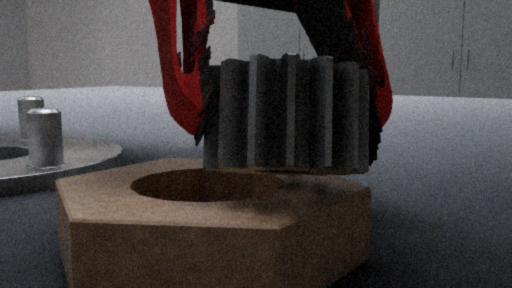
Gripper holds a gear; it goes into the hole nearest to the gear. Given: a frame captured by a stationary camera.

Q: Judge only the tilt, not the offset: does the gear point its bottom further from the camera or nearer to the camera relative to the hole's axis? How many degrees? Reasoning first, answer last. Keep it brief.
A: If it were straight, the gear would be seen about 79° from end-on
It's seen about 93° from end-on
Its upper end leans 93 - 79 = 14° further from the camera, so its bottom points nearer to the camera
Answer: Nearer, 14 degrees
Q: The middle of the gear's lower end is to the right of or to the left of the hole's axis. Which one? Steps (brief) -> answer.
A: Bottom at (284,171), hole at (208,182)
Gap along the axis ≈ 5.5 mm
Pushed straight in, it lands at (284,192)
Its miss has a component of 75.8 px to the right
Scale that way ≈ 3.71 px/mm
Offset = 75.8 / 3.71 = 20.4 mm
Answer: Right
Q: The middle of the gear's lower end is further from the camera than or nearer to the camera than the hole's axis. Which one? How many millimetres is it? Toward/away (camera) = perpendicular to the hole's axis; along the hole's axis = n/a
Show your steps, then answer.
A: Bottom at (284,171), hole at (208,182)
Gap along the axis ≈ 5.5 mm
Pushed straight in, it lands at (284,192)
Its miss has a component of 10.2 px nearer to the camera
Scale that way ≈ 0.84 px/mm
Offset = 10.2 / 0.84 = 12.1 mm
Answer: Nearer, 12.1 mm
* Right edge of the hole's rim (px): (285,182)
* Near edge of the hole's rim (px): (202,202)
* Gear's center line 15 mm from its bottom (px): (285,114)
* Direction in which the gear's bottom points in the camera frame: [-0.02, 0.99, -0.10]
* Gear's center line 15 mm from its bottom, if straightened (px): (285,113)
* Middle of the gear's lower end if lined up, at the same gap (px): (208,163)
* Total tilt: 14 degrees
